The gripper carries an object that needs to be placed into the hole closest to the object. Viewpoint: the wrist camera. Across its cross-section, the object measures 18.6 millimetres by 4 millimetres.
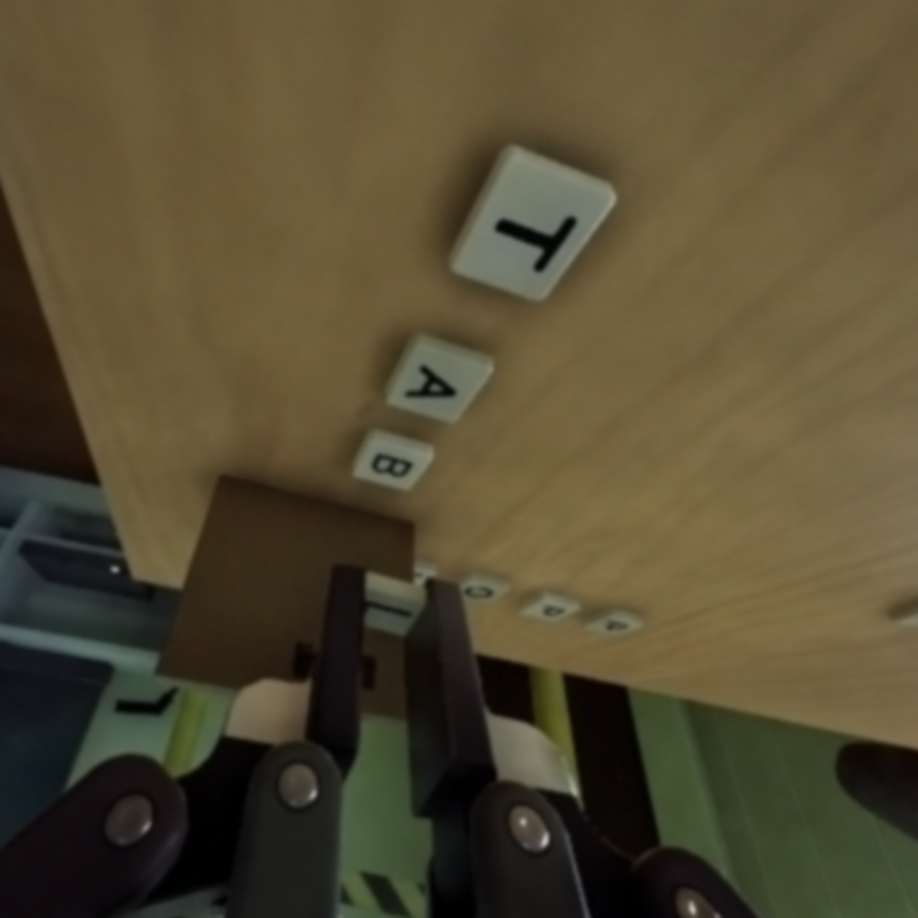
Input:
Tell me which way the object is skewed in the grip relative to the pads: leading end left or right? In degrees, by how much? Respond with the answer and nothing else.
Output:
0 deg
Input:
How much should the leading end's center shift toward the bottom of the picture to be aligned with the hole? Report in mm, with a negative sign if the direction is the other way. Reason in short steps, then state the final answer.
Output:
Leading end at (376, 621), hole at (334, 666)
Gap along the axis ≈ 26.5 mm
Pushed straight in, it lands at (345, 646)
Its miss has a component of 20.7 px toward the top of the picture
Scale that way ≈ 3.67 px/mm
Offset = 20.7 / 3.67 = 5.6 mm
So: 5.6
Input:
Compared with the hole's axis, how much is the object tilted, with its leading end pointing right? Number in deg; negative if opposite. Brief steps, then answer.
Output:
Leading end at (376, 621)
10 mm back along its center line: (385, 604)
If it were straight, that would be at (391, 608)
The difference has a component of 5.4 px left
At about 4.24 px/mm, that's 5.4 / 4.24 = 1.3 mm
Its tail end leans asin(1.3 / 10) = 7° that way, so its leading end points right
So: 7
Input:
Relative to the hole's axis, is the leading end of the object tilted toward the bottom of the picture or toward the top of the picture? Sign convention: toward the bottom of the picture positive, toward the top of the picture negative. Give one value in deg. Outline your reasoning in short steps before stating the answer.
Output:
Leading end at (376, 621)
10 mm back along its center line: (385, 604)
If it were straight, that would be at (391, 608)
The difference has a component of 4.5 px toward the top of the picture
At about 4.45 px/mm, that's 4.5 / 4.45 = 1.0 mm
Its tail end leans asin(1.0 / 10) = 6° that way, so its leading end points toward the bottom of the picture
So: 6
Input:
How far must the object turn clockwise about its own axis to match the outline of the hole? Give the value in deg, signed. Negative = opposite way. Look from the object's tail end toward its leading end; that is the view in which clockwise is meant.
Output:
-7
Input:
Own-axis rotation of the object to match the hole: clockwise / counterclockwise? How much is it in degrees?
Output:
7 deg counterclockwise
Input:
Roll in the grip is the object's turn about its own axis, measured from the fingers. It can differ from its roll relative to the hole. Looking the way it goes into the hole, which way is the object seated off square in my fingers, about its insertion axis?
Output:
Clockwise
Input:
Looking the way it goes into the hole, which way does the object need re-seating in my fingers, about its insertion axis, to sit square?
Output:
Counterclockwise
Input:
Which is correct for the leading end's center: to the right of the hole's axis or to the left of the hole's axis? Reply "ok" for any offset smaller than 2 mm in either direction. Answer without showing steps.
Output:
Right
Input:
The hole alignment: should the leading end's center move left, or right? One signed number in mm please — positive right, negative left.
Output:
-3.1
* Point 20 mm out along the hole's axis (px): (356, 650)
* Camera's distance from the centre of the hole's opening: 13.4 cm
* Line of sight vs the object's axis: 25 deg
